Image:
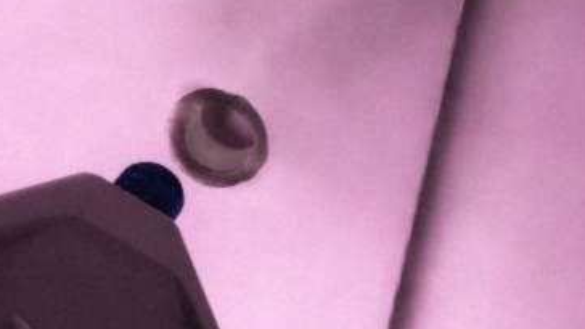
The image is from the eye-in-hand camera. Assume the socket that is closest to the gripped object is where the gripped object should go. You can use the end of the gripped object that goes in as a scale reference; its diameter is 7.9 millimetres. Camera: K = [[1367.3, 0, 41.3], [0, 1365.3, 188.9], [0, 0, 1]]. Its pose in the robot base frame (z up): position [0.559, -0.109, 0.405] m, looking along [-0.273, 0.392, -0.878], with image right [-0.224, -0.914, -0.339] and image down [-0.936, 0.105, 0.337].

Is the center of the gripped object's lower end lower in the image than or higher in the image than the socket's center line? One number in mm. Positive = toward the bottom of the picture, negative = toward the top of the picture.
+0.7

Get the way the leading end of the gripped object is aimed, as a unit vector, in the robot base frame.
[0.02, -0.02, -1.00]

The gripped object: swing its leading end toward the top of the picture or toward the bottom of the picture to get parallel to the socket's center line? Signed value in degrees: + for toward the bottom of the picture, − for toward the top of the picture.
+1

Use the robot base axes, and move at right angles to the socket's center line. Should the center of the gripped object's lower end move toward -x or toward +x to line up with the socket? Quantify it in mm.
0.2 mm -x

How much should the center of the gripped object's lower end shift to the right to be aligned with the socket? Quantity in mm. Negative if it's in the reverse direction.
+3.4

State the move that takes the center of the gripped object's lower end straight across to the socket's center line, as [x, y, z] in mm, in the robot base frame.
[-0.2, -3.4, 0.0]

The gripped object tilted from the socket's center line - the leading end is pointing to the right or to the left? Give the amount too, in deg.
1° right

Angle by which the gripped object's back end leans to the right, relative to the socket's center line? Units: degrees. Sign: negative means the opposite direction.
-1

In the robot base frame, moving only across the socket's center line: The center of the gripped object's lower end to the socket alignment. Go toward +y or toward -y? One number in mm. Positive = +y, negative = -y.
-3.4
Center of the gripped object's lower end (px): (150, 193)
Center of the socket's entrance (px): (218, 139)
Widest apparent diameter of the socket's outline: 70 px
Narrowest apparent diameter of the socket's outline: 65 px
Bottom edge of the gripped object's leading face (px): (149, 226)
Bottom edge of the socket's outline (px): (217, 172)
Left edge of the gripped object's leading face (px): (116, 189)
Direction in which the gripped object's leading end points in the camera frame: [0.35, -0.35, 0.87]
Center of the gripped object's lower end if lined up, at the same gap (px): (180, 191)
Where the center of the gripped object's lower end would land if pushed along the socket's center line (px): (191, 141)
